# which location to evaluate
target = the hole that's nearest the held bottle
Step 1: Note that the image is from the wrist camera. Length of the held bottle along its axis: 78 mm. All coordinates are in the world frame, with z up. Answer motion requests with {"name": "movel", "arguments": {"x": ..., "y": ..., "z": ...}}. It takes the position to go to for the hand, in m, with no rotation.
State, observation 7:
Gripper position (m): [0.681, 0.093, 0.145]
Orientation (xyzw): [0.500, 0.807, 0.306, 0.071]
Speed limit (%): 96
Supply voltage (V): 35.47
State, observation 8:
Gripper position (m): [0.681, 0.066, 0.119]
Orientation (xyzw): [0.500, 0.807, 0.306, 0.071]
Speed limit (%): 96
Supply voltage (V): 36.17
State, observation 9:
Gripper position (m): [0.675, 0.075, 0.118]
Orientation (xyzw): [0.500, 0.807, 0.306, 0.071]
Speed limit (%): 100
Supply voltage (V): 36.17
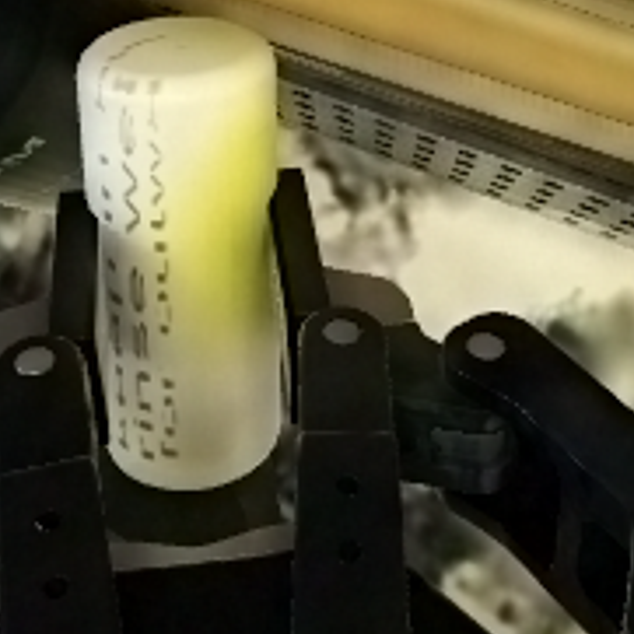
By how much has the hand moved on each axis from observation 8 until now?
[-0.006, 0.009, -0.001]
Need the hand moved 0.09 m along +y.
{"name": "movel", "arguments": {"x": 0.675, "y": 0.165, "z": 0.118}}
